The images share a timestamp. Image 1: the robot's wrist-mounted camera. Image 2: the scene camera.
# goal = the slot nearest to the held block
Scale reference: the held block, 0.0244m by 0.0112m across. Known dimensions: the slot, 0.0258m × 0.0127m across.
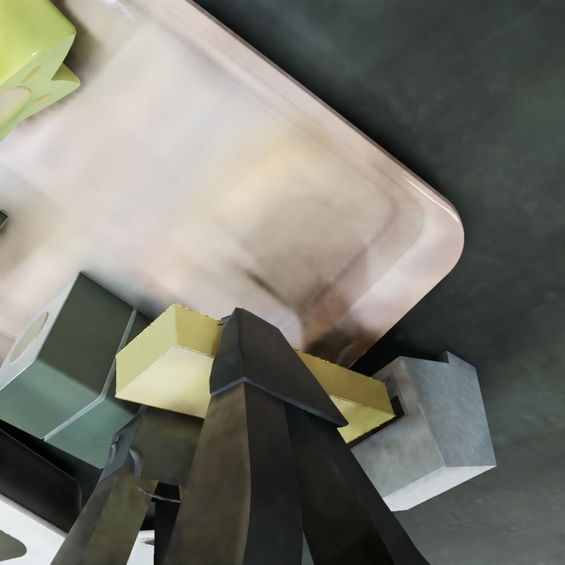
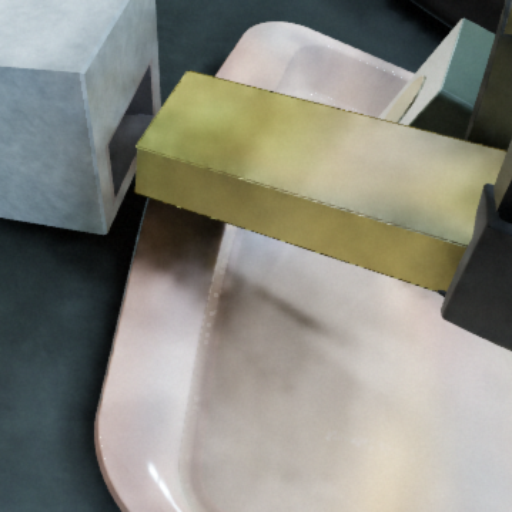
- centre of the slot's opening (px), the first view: [368, 414]
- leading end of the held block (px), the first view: [360, 416]
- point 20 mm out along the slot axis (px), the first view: [322, 411]
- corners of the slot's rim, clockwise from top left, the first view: [336, 414], [389, 376], [405, 414], [347, 450]
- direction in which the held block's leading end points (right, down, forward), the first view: [0.72, 0.33, 0.61]
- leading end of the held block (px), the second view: [160, 129]
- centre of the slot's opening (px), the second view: [133, 129]
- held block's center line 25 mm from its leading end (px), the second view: [294, 168]
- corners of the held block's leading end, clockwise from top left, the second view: [187, 68], [182, 116], [132, 193], [134, 146]
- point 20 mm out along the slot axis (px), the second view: [238, 141]
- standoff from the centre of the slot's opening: 5.8 mm
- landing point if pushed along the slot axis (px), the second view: [130, 126]
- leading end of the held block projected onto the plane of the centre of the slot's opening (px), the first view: [373, 417]

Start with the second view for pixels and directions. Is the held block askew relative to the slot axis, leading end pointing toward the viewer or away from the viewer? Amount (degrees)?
1.4 degrees away

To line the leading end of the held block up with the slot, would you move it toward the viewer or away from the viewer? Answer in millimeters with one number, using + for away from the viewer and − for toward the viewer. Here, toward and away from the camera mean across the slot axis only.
2.2

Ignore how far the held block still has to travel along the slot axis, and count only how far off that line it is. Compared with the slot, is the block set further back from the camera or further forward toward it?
Further forward

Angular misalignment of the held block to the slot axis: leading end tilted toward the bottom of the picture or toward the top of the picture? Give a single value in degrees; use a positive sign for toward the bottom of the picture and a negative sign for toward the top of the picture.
-9.5

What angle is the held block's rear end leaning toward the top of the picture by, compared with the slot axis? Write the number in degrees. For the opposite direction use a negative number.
-9.5
